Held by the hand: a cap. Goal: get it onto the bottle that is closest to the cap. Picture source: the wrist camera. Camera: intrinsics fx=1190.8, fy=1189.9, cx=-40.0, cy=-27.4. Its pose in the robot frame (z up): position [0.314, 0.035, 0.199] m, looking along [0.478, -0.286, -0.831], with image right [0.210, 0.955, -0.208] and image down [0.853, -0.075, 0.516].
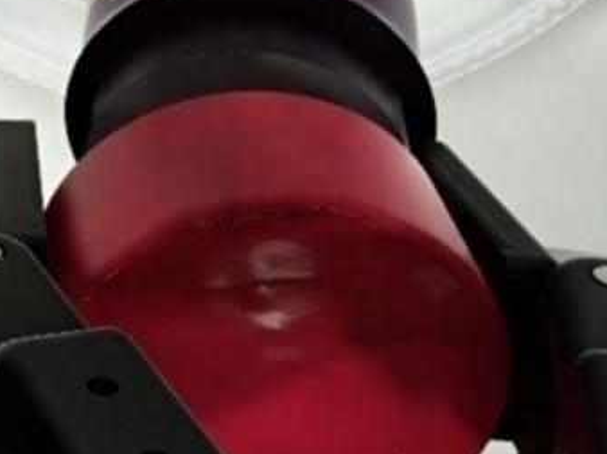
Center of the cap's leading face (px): (236, 266)
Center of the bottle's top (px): (243, 182)
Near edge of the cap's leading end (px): (235, 89)
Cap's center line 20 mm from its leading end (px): (270, 387)
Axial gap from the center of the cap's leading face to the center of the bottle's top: 15 mm
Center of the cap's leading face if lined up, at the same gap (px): (241, 265)
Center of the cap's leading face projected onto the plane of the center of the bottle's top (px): (238, 183)
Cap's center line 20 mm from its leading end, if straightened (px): (233, 401)

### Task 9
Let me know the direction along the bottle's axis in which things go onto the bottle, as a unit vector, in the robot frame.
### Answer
[0.00, 0.00, -1.00]

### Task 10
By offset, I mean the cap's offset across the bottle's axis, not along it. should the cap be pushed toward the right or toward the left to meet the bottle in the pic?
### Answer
toward the right

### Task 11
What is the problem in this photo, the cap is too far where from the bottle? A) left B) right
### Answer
A

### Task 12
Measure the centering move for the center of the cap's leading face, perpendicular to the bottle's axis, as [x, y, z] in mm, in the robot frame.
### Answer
[-0.1, 0.6, 0.0]

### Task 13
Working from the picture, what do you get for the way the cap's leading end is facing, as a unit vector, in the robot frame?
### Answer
[0.08, -0.20, -0.98]

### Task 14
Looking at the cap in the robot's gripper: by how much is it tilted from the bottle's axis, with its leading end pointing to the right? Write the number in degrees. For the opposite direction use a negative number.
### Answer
-10.9

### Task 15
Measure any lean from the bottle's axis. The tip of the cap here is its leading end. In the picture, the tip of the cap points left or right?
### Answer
left

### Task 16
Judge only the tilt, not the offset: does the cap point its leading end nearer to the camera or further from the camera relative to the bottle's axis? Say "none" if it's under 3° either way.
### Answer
Further

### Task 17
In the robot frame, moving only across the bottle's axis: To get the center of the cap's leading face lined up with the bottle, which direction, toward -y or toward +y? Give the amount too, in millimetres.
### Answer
+y, 1 mm
